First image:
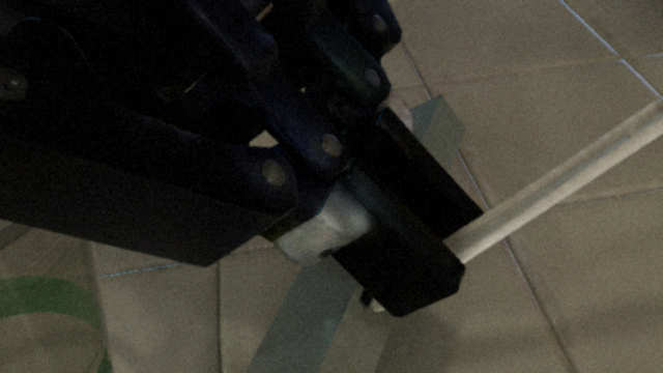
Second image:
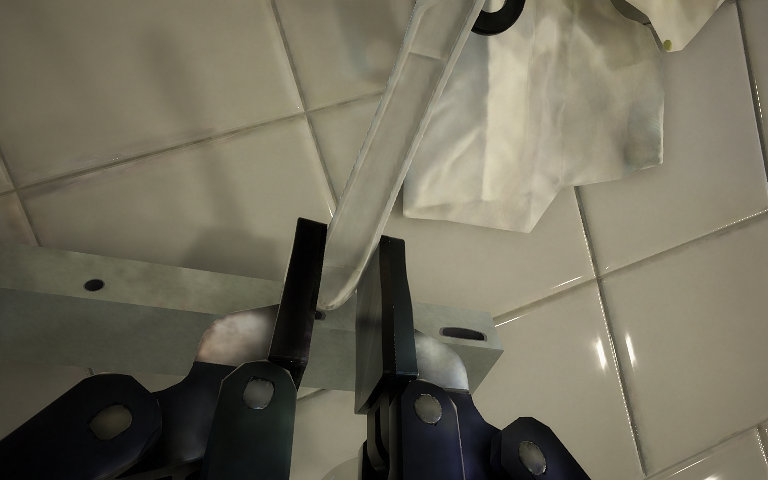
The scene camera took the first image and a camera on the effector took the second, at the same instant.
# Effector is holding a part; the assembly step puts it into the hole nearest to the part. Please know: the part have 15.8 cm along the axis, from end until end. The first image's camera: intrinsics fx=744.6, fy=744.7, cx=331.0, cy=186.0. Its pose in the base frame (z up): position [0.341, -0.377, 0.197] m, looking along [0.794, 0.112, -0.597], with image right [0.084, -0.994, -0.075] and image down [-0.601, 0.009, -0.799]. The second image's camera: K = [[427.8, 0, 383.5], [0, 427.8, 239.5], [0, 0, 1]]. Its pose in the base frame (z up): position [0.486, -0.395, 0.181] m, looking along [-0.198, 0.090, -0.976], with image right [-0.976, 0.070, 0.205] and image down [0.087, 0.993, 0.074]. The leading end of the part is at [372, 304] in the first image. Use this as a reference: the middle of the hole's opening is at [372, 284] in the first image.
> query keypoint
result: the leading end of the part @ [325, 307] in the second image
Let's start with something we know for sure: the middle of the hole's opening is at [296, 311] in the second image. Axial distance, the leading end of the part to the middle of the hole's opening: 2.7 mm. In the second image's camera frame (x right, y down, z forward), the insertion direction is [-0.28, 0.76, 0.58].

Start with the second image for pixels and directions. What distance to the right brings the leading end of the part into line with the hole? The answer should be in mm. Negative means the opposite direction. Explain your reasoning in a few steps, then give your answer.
Leading end at [325, 307], hole at [296, 311]
Gap along the axis ≈ 2.7 mm
Pushed straight in, it lands at [323, 313]
Its miss has a component of 26.5 px to the right
Scale that way ≈ 3.37 px/mm
Offset = 26.5 / 3.37 = 7.9 mm
Answer: -7.9
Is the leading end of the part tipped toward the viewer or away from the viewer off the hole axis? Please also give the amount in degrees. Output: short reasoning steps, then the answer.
Leading end at [325, 307]
50 mm back along its center line: [370, 196]
If it were straight, that would be at [368, 161]
The difference has a component of 27.0 px toward the viewer
At about 2.21 px/mm, that's 27.0 / 2.21 = 12.2 mm
Its tail end leans asin(12.2 / 50) = 14° that way, so its leading end points away from the viewer
Answer: 14° away
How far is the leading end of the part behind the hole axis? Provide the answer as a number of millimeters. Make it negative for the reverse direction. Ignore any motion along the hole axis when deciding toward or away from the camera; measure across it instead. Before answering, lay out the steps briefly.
The second image: leading end at [325, 307], hole at [296, 311]
The first image: leading end at [372, 304], hole at [372, 284]
Let g be the gap along the axis, d the offset away from the second image's camera, and s the offset to the right in the second image
s ≈ 7.9 mm
In the second image it looks 2.8 mm out along the axis: 0.67 g + 0.74 d - 0.03 s = 2.8
In the first image it looks 4.9 mm across the axis (down is positive): 0.9 d + 0.44 s = 4.9
Solving: g = 2.8 mm, d = 1.6 mm
Answer: 1.6
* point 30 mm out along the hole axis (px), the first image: [464, 254]
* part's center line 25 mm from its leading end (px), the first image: [434, 263]
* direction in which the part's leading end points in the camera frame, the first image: [-0.55, 0.50, 0.67]
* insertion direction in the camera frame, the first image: [-0.72, 0.33, 0.61]
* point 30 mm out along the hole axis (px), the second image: [315, 233]
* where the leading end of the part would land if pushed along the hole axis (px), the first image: [364, 307]
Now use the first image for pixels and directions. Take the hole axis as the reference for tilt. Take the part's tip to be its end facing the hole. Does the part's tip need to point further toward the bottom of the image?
No
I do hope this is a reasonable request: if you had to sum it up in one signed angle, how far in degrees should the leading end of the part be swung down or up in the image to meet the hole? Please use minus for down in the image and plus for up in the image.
+12°
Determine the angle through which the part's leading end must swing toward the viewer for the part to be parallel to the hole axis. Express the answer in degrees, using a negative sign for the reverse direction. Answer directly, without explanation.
8
